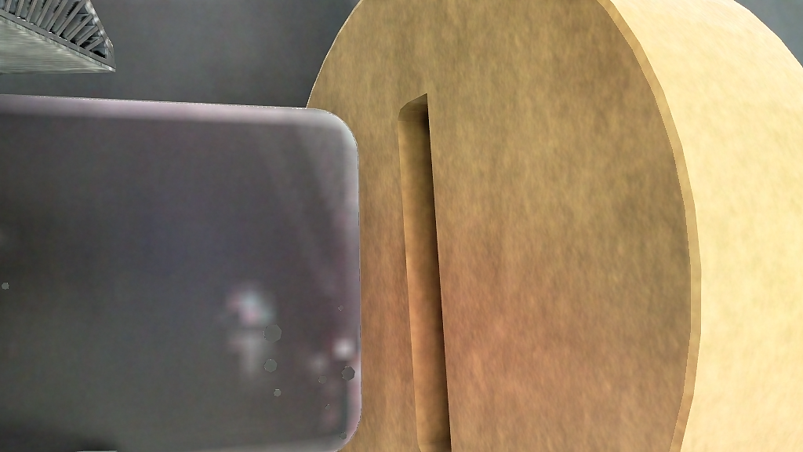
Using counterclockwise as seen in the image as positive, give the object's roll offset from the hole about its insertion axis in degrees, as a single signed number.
-6

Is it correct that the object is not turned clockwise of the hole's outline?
No

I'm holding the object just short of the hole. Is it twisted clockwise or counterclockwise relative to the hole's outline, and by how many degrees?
Clockwise, 6 degrees.

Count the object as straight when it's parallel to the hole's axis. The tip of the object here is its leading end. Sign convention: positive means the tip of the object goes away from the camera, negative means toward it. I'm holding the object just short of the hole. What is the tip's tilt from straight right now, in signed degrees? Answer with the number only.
-12

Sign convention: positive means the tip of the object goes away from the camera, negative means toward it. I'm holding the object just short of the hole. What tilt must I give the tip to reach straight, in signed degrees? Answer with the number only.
12

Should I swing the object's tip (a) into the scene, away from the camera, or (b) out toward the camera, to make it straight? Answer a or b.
a

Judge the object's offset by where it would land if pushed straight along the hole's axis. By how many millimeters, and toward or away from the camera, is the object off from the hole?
9.3 mm away from the camera.

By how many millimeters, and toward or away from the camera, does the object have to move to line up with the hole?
9.3 mm toward the camera.
